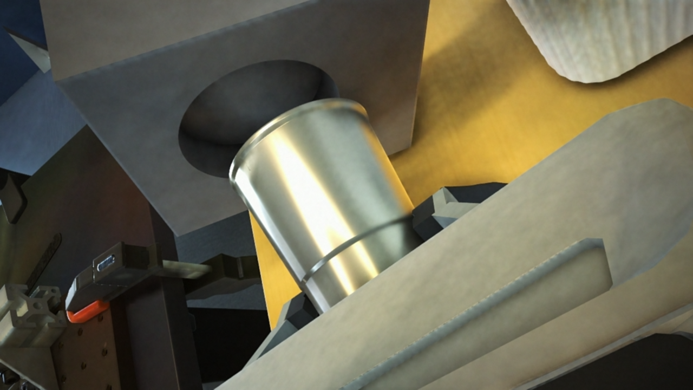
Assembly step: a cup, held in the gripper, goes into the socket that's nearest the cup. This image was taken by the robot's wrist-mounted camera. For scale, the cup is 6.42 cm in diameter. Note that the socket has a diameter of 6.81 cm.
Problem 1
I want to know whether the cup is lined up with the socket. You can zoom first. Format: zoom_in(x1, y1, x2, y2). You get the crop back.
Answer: zoom_in(50, 0, 410, 360)
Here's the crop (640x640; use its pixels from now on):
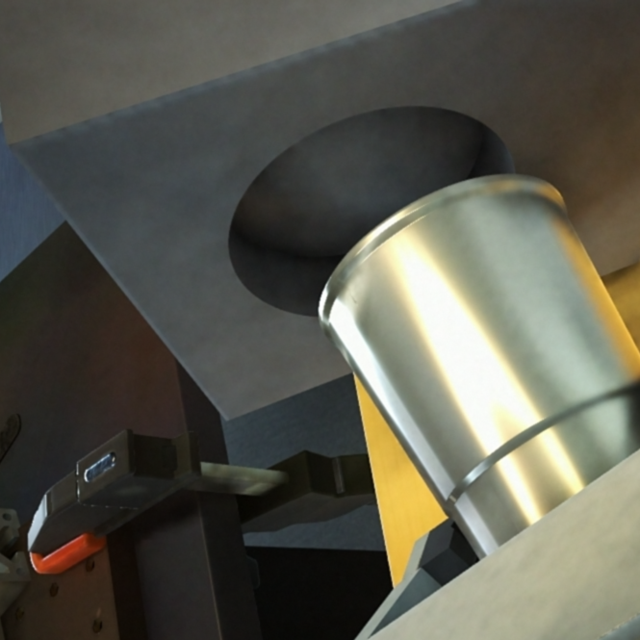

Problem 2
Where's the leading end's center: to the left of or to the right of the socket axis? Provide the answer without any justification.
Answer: right

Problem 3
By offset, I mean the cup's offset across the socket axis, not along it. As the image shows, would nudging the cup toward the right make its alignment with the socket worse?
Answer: Yes

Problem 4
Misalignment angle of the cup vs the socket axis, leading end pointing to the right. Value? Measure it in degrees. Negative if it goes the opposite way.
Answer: -5

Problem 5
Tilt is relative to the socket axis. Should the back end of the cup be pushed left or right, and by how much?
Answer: Left, 5°

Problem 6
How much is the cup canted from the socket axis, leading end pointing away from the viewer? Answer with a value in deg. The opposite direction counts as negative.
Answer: -6

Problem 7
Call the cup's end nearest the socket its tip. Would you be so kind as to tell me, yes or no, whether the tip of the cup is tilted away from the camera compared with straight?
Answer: No

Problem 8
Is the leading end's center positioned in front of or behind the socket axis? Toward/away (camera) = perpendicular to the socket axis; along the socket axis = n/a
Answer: behind

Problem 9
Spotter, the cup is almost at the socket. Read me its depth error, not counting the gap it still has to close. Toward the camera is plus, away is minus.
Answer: -11.3 mm
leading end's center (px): [445, 268]
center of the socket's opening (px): [380, 223]
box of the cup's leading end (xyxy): [317, 171, 563, 350]
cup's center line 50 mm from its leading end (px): [549, 445]
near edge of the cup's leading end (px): [418, 197]
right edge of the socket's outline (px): [514, 165]
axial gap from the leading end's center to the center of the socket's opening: 11.1 mm
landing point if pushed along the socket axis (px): [429, 234]
